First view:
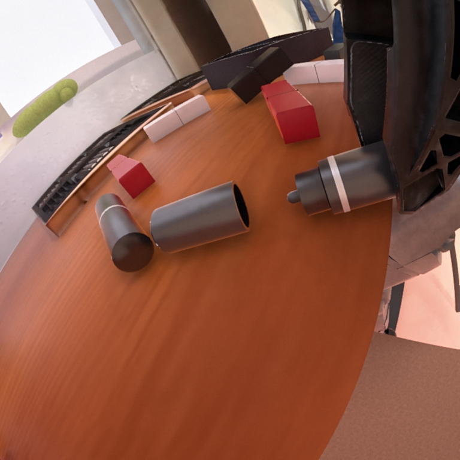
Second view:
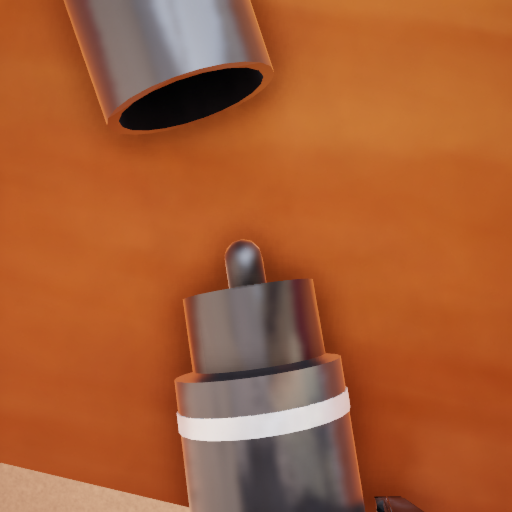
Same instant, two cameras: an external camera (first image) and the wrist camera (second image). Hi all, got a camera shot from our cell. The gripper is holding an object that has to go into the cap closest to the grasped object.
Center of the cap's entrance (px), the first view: (241, 205)
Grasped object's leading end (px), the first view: (287, 199)
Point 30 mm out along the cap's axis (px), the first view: (315, 183)
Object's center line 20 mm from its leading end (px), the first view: (335, 184)
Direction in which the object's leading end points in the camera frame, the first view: [-0.83, 0.24, 0.50]
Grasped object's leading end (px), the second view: (240, 239)
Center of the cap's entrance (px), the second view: (192, 101)
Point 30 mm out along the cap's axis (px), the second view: (271, 333)
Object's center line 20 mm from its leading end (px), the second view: (262, 395)
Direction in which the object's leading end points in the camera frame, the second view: [-0.14, -0.98, 0.12]
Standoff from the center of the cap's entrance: 0.018 m
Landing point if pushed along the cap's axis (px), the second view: (196, 109)
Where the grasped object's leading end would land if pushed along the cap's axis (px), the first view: (245, 212)
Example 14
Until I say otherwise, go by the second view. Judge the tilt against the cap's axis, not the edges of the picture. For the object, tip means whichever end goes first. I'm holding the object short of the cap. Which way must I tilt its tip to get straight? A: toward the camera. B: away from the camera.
A
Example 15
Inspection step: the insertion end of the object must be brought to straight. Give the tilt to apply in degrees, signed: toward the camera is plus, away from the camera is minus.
9°
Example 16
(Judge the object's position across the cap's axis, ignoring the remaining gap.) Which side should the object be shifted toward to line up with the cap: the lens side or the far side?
the lens side
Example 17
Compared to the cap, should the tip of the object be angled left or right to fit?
Left.
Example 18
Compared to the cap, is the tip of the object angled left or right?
Right.
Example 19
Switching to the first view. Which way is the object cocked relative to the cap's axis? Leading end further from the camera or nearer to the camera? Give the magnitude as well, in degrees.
14° further
